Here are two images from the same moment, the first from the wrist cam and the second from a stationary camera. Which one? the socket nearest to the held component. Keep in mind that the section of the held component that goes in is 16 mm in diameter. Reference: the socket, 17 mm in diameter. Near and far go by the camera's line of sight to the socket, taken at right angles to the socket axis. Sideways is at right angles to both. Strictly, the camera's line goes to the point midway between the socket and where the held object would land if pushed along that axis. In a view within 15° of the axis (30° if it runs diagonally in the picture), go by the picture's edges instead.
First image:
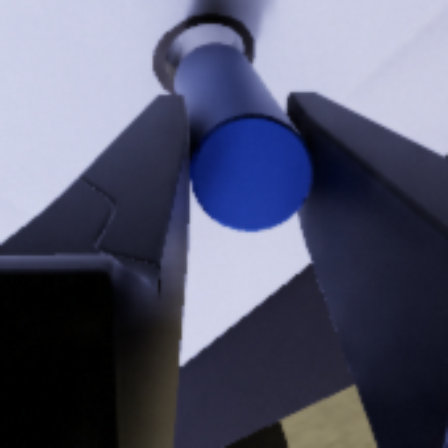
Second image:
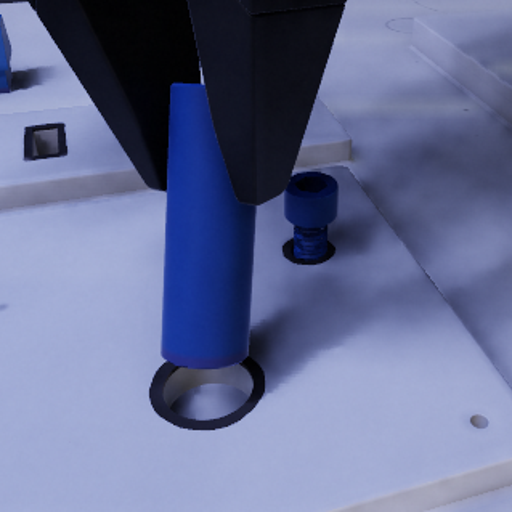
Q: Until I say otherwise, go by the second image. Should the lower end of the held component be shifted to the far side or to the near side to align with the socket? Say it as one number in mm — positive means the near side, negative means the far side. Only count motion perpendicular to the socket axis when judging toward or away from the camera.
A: -0.2

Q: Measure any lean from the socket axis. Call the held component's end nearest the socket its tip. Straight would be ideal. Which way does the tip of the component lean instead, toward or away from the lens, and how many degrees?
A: Toward the lens, 23°

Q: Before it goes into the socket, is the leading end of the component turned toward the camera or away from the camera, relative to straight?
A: toward

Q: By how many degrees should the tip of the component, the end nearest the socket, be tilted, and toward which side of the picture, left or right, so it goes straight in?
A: 7° to the right

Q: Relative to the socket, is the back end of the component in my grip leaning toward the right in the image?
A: Yes
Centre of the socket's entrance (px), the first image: (205, 58)
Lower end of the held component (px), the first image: (214, 81)
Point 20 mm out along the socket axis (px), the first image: (230, 118)
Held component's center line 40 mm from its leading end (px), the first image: (240, 149)
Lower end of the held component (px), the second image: (204, 355)
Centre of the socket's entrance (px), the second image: (208, 385)
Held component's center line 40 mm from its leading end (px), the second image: (214, 139)
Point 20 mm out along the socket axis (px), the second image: (201, 303)
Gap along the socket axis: 8.0 mm
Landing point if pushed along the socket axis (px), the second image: (207, 386)
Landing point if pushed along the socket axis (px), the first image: (205, 59)
